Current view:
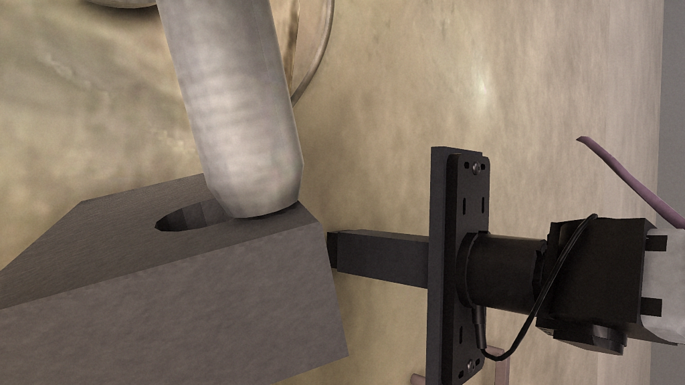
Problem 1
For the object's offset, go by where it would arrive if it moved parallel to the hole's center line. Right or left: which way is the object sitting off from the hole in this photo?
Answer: right
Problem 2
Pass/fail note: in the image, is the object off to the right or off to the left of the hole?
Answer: Off to the right
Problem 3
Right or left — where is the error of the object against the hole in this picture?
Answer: Right
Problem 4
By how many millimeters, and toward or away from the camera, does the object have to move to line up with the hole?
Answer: 12.5 mm away from the camera.
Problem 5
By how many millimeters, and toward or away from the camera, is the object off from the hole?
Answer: 12.5 mm toward the camera.
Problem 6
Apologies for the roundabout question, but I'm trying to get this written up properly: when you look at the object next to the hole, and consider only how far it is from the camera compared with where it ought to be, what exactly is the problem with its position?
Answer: It's too close to the camera
